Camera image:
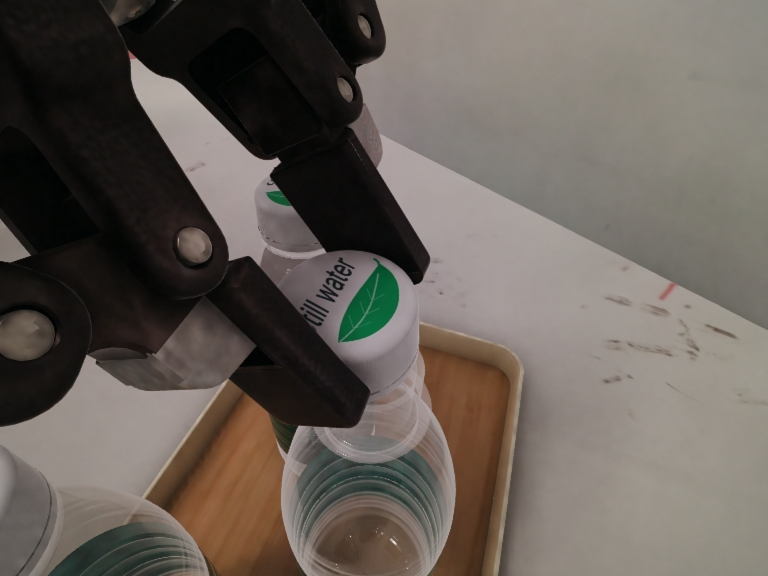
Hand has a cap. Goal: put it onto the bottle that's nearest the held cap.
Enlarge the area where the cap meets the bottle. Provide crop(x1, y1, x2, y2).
crop(240, 240, 490, 490)
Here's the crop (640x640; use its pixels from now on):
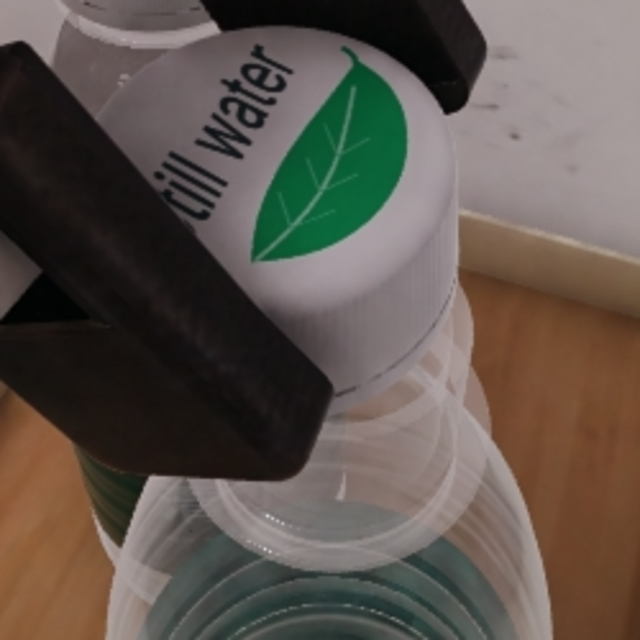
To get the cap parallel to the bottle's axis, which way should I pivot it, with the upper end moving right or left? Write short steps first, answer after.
Leading end at (279, 264)
10 mm back along its center line: (271, 196)
If it were straight, that would be at (277, 190)
The difference has a component of 6.2 px left
At about 11.71 px/mm, that's 6.2 / 11.71 = 0.5 mm
Its upper end leans asin(0.5 / 10) = 3° that way, so its leading end points right
So: right
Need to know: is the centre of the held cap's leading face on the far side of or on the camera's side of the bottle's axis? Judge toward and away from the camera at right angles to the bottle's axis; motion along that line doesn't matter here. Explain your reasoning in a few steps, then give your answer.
Leading end at (279, 264), bottle at (338, 320)
Gap along the axis ≈ 5.2 mm
Pushed straight on, it lands at (280, 299)
Its miss has a component of 21.8 px away from the camera
Scale that way ≈ 8.6 px/mm
Offset = 21.8 / 8.6 = 2.5 mm
So: far side
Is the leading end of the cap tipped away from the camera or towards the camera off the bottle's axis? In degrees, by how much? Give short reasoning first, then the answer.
If it were straight, the cap would be seen about 39° from end-on
It's seen about 36° from end-on
Its upper end leans 39 - 36 = 3° towards the camera, so its leading end points away from the camera
So: away, 3°
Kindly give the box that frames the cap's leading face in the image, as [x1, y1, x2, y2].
[101, 132, 457, 427]
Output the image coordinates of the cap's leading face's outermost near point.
(277, 427)
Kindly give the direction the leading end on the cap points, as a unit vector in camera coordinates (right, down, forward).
[0.02, 0.67, 0.74]
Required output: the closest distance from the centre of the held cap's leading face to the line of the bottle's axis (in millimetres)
6.0 mm
